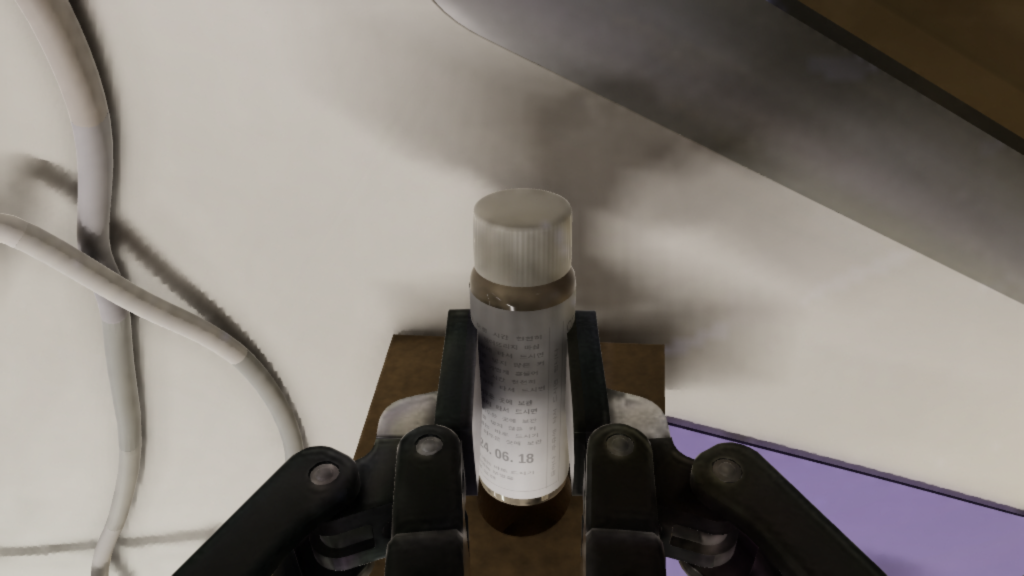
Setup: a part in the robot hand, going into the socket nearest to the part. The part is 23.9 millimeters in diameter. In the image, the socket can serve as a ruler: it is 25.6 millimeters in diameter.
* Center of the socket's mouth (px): (523, 491)
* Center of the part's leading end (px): (523, 475)
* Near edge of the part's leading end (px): (530, 508)
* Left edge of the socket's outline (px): (476, 500)
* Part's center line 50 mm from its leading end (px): (522, 316)
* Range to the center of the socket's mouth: 20.6 cm
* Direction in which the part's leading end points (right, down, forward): [0.01, 0.86, 0.51]
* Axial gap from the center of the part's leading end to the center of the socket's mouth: 5 mm
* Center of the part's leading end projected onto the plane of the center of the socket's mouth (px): (524, 484)
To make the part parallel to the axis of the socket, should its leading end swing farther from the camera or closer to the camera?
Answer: Farther
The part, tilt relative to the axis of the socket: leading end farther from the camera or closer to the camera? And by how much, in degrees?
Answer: Closer, 14.1 degrees
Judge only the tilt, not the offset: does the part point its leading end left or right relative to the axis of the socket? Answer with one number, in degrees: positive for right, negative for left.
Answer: -7.5
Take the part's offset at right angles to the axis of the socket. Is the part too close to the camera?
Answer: No.
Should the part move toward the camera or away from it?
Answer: toward
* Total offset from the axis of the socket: 2 mm
